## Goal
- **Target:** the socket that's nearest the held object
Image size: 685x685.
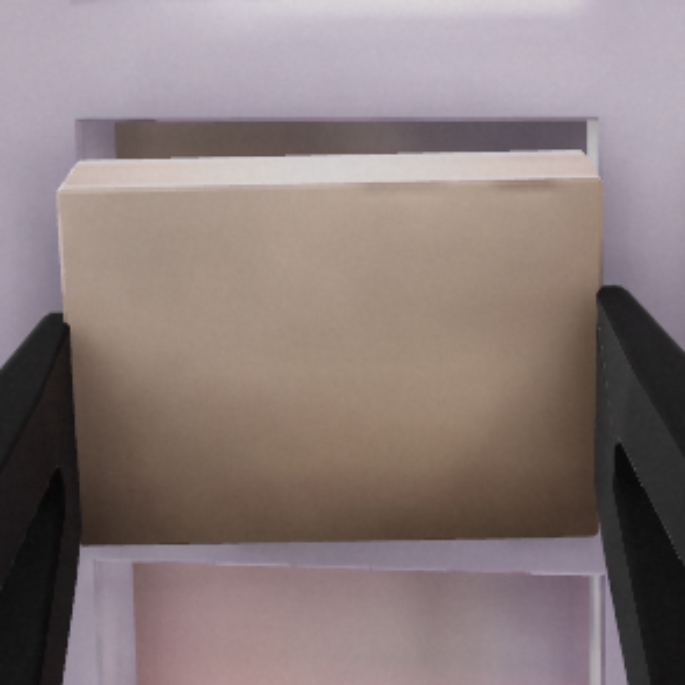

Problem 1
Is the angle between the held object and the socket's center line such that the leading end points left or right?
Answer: left

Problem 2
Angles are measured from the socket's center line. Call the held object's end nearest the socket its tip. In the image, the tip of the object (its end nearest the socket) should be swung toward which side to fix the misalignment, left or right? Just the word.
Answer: right
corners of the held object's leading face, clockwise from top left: (75, 159), (584, 148), (582, 486), (95, 495)
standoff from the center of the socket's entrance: 5.5 mm
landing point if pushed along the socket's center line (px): (339, 309)
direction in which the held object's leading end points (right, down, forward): [0.01, -0.17, 0.99]
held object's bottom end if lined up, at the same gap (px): (332, 322)
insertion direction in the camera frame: [0.10, -0.10, 0.99]
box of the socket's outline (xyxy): [77, 118, 601, 493]
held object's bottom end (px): (333, 326)

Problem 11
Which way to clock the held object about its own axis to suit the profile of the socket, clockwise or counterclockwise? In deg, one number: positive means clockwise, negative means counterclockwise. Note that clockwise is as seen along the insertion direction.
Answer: 0
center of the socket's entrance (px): (338, 305)
